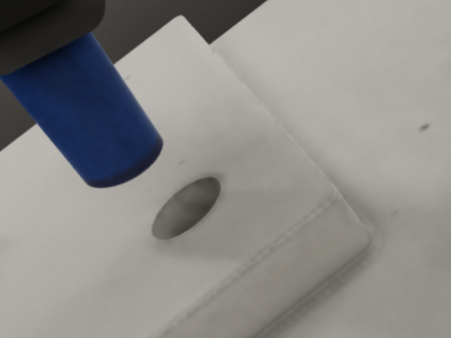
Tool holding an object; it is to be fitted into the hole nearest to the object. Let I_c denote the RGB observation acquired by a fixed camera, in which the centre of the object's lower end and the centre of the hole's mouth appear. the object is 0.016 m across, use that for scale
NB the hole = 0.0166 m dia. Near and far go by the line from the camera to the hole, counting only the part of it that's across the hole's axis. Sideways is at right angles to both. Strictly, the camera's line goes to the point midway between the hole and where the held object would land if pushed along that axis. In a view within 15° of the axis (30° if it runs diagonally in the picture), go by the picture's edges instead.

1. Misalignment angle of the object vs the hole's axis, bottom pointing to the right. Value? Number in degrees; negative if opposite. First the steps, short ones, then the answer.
Bottom at (125, 161)
20 mm back along its center line: (53, 64)
If it were straight, that would be at (35, 71)
The difference has a component of 18.1 px to the right
At about 6.15 px/mm, that's 18.1 / 6.15 = 2.9 mm
Its top leans asin(2.9 / 20) = 8° that way, so its bottom points to the left
Final answer: -8
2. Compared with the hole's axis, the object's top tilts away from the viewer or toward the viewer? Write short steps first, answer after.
If it were straight, the object would be seen about 71° from end-on
It's seen about 65° from end-on
Its top leans 71 - 65 = 6° toward the viewer, so its bottom points away from the viewer
Final answer: toward
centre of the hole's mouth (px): (185, 207)
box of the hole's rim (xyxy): [151, 177, 219, 238]
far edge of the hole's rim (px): (172, 195)
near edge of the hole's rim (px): (199, 220)
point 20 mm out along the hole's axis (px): (109, 130)
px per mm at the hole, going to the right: 5.0
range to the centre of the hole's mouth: 14.6 cm
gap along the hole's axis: 14.1 mm
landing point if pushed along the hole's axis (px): (177, 213)
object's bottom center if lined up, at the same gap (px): (133, 154)
